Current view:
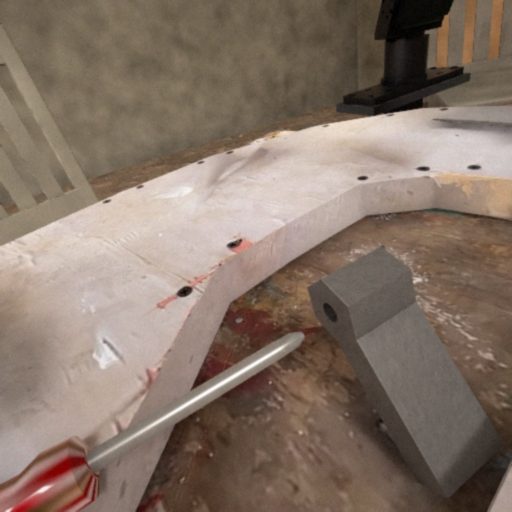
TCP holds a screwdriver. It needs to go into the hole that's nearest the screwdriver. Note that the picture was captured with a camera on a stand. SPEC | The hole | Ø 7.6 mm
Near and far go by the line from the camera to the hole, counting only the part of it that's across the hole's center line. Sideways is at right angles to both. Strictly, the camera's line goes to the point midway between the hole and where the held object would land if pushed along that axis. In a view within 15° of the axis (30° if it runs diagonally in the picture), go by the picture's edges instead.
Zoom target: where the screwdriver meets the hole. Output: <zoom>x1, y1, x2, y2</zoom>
<zoom>230, 260, 360, 390</zoom>
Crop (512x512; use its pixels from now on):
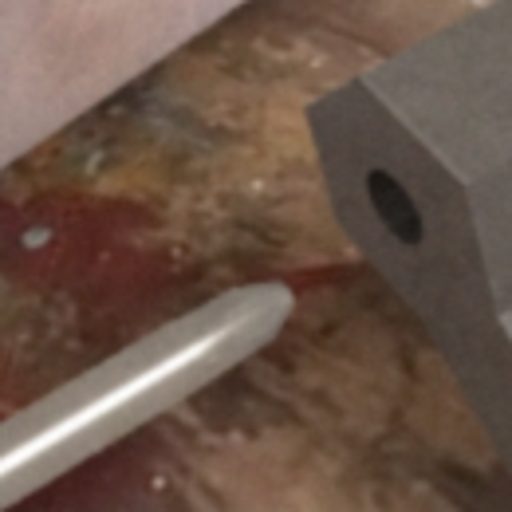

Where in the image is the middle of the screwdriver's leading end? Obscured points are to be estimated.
[288, 292]

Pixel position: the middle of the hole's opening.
[394, 207]

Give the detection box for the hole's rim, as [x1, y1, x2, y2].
[366, 168, 423, 246]

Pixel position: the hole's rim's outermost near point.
[410, 197]

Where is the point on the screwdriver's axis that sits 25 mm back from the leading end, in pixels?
[39, 443]

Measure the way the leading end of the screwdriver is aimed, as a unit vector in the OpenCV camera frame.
[0.85, -0.42, 0.31]

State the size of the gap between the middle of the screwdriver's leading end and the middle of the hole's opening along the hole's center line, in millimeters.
12 mm

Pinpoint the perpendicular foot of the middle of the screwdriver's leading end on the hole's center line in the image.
[285, 271]

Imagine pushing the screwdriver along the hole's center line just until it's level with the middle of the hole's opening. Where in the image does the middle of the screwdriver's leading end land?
[395, 227]

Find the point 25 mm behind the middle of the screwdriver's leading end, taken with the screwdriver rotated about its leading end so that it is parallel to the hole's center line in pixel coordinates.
[39, 442]

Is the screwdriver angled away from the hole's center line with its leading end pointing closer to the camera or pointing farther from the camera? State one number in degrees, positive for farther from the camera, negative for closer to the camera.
-1

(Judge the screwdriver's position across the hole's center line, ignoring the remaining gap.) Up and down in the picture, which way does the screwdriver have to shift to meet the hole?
Up

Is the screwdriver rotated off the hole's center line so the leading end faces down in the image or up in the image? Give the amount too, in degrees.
0 degrees

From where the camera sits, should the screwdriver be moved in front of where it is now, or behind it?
in front

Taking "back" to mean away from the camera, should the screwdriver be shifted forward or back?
forward
